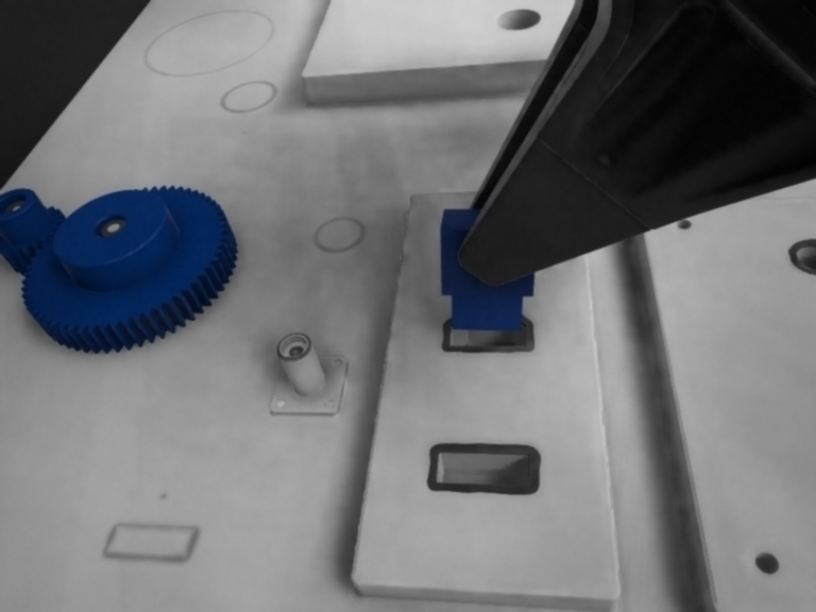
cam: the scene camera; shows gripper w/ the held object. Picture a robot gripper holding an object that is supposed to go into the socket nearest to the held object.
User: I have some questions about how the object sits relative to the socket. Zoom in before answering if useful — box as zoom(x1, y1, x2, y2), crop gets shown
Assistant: zoom(430, 250, 570, 390)
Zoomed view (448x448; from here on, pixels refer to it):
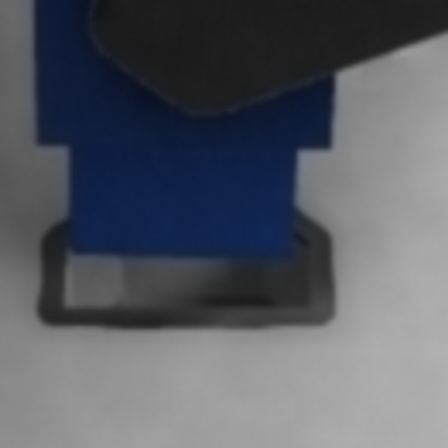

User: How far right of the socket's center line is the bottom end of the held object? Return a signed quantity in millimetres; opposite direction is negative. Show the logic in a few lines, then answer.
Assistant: Bottom at (181, 229), socket at (186, 256)
Gap along the axis ≈ 3.2 mm
Pushed straight in, it lands at (183, 256)
Its miss has a component of 3.6 px left
Scale that way ≈ 13.2 px/mm
Offset = 3.6 / 13.2 = 0.3 mm
=> -0.3

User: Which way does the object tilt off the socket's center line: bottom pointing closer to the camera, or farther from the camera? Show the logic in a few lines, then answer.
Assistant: Bottom at (181, 229)
10 mm back along its center line: (183, 112)
If it were straight, that would be at (174, 140)
The difference has a component of 33.0 px farther from the camera
At about 10.06 px/mm, that's 33.0 / 10.06 = 3.3 mm
Its top leans asin(3.3 / 10) = 19° that way, so its bottom points closer to the camera
=> closer

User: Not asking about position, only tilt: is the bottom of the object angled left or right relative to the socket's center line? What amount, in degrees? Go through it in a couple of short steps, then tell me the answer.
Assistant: Bottom at (181, 229)
10 mm back along its center line: (183, 112)
If it were straight, that would be at (174, 140)
The difference has a component of 10.6 px right
At about 13.93 px/mm, that's 10.6 / 13.93 = 0.8 mm
Its top leans asin(0.8 / 10) = 5° that way, so its bottom points left
=> left, 5 degrees
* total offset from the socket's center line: 0.3 mm
